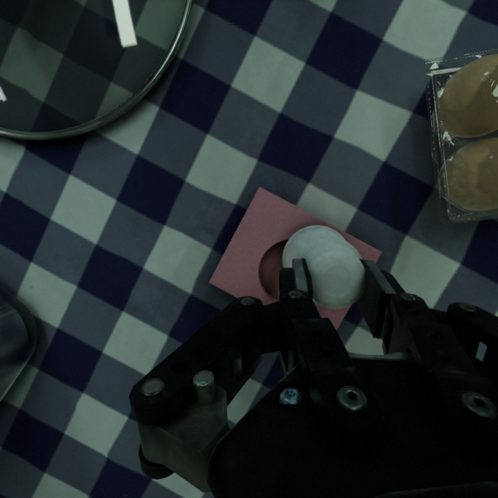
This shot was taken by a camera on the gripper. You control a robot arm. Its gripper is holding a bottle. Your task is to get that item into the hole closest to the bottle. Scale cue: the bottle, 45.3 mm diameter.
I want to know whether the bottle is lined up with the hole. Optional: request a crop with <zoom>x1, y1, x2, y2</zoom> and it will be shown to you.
<zoom>230, 170, 410, 350</zoom>
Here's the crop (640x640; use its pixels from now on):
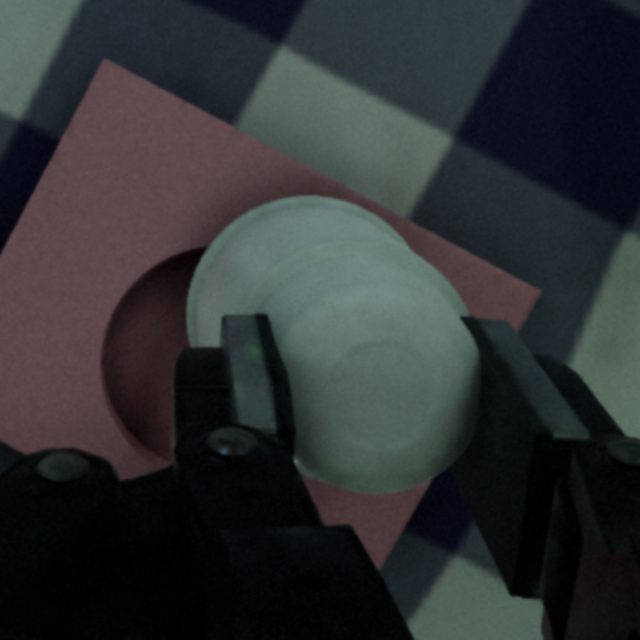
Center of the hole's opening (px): [221, 366]
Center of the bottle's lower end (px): [305, 314]
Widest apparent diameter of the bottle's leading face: 241 px
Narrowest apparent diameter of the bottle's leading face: 233 px
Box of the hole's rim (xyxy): [100, 245, 344, 485]
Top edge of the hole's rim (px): [222, 245]
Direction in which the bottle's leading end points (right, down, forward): [0.07, -0.12, 0.99]

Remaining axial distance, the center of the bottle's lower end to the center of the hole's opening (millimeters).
Unclear from nearly end-on: about 0 to 7 mm. A side view would help.
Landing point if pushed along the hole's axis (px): [303, 312]

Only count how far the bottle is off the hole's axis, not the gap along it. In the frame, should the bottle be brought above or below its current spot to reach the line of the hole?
Below

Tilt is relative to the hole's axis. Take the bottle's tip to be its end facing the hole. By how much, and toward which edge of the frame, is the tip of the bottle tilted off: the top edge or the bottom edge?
2° toward the top edge
